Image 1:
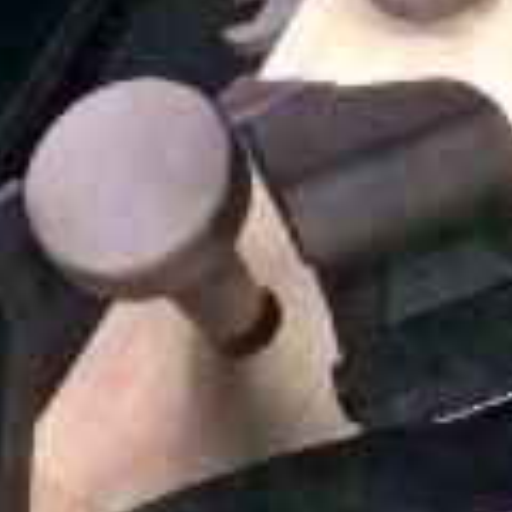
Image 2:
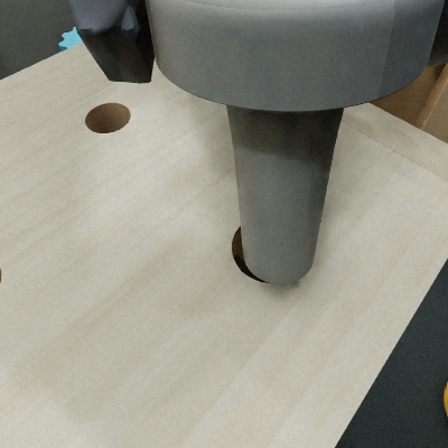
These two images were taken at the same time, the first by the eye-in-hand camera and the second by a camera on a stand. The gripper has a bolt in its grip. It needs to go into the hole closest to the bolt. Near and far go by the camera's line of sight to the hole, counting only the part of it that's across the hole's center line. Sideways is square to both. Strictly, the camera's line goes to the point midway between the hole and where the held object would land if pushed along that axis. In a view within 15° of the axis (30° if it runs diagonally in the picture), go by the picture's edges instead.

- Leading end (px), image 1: (227, 304)
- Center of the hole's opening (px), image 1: (242, 321)
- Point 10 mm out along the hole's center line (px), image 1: (223, 295)
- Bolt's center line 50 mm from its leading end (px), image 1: (135, 185)
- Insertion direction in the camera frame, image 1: [0.44, 0.57, 0.69]
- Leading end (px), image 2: (278, 254)
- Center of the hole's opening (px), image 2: (268, 247)
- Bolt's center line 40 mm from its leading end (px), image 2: (285, 77)
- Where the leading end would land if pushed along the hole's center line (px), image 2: (277, 260)
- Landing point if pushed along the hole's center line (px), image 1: (232, 311)
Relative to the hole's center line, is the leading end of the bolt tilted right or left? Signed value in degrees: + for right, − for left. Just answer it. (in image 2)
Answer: 6
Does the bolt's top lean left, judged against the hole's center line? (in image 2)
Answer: Yes
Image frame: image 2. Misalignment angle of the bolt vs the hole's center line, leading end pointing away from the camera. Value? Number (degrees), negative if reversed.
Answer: -9
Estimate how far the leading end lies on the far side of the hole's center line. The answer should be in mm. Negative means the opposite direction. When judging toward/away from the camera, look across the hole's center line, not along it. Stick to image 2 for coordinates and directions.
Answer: -2.5
